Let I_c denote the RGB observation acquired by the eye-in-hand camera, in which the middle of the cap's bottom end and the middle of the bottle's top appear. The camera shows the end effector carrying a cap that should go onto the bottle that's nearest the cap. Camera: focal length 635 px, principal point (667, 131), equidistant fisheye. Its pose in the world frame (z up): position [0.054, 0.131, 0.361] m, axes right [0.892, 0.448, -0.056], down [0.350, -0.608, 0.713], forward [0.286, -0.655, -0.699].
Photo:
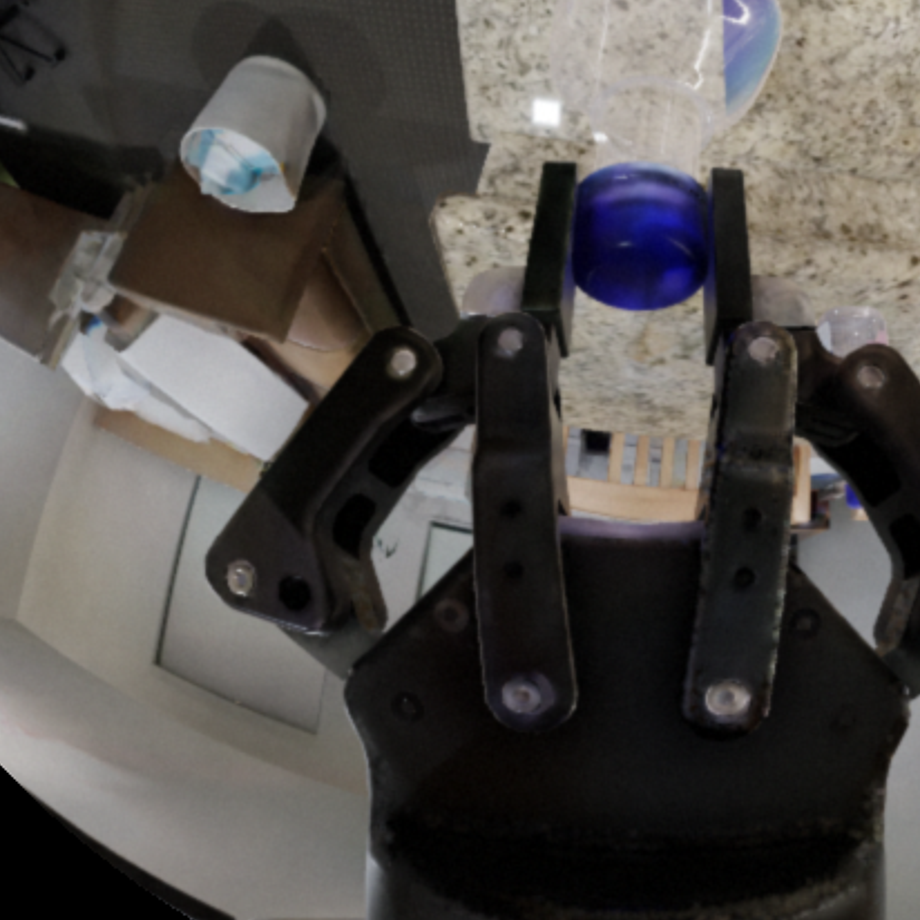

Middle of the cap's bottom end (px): (640, 206)
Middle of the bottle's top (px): (645, 187)
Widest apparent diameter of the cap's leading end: 136 px
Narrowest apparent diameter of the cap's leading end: 83 px
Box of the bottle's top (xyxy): [591, 150, 699, 219]
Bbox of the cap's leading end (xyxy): [572, 160, 709, 244]
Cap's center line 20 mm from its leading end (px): (638, 282)
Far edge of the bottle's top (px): (641, 219)
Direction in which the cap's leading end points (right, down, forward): [0.00, -0.71, 0.70]
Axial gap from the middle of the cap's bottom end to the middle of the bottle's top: 7.2 mm
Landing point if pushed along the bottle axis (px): (643, 181)
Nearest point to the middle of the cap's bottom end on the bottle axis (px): (642, 211)

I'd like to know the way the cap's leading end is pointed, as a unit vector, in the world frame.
[-0.05, -0.03, -1.00]

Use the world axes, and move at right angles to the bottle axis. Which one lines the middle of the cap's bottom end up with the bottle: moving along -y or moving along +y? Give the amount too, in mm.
-y, 1.7 mm

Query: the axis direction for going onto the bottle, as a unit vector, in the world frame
[0.00, 0.00, -1.00]

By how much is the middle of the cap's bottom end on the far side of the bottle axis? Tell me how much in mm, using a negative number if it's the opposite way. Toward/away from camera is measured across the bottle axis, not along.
-2.1

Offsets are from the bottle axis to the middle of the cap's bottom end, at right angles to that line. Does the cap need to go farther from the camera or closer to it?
Farther from the camera, by 2.1 mm.

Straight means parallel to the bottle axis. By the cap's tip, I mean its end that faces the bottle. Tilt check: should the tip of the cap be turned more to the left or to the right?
right

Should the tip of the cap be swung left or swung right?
It should be swung right.

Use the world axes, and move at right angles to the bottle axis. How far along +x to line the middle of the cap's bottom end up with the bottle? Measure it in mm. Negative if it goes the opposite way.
1.3
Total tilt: 3 degrees
